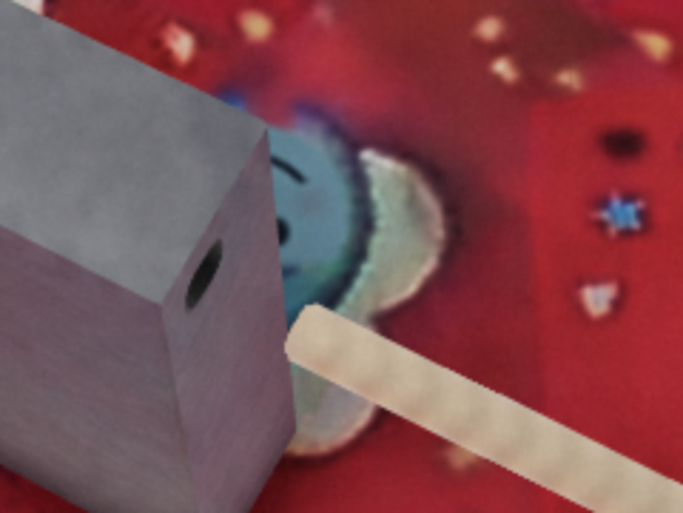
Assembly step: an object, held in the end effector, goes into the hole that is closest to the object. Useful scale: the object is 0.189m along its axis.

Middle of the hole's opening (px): (204,275)
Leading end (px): (296,329)
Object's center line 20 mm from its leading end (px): (519,439)
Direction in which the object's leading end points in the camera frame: [-0.85, -0.46, 0.26]
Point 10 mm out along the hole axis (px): (311,328)
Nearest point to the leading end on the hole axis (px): (305,325)
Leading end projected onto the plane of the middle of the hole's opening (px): (194,278)
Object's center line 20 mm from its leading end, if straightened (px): (519,439)
